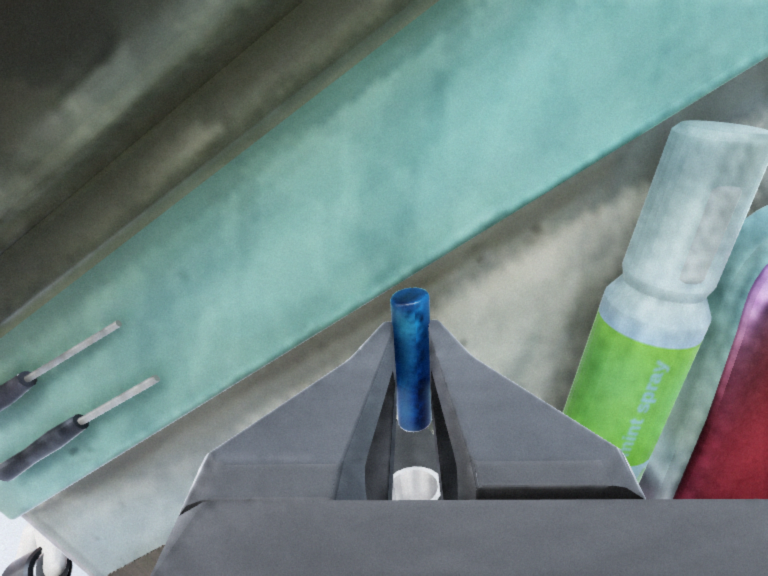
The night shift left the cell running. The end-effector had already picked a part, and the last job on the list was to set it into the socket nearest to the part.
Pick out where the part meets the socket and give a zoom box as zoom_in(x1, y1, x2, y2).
zoom_in(220, 240, 510, 530)
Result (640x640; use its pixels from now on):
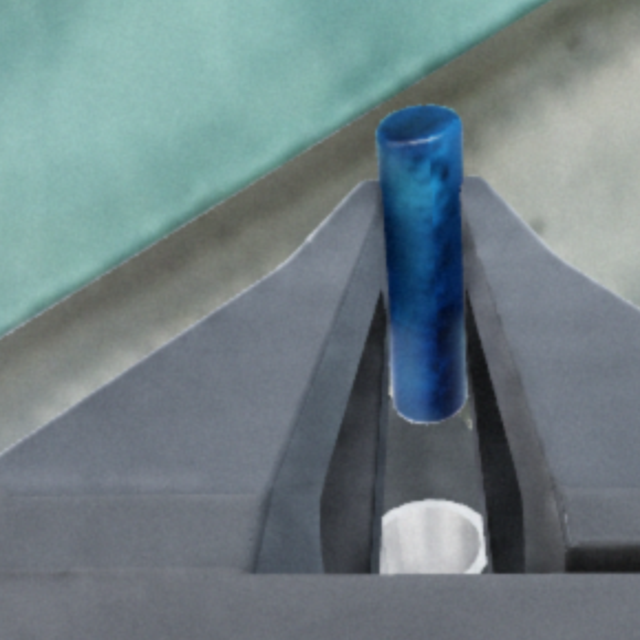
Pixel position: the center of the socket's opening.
(424, 547)
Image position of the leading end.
(430, 401)
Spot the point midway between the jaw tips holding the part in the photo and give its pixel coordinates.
(423, 218)
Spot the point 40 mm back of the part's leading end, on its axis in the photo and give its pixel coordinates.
(416, 141)
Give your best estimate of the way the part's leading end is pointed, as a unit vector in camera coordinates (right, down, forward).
[0.07, 0.90, 0.42]
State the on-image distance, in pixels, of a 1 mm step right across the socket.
7.0
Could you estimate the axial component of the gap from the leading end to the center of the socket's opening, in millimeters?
22.6 mm
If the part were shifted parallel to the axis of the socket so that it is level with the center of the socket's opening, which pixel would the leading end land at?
(446, 532)
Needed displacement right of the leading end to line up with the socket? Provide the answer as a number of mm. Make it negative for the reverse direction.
-3.4
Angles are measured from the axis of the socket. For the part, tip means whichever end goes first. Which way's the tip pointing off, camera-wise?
Away from the camera.
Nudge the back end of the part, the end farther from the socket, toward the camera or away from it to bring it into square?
Away from it
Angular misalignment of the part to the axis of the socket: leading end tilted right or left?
Left
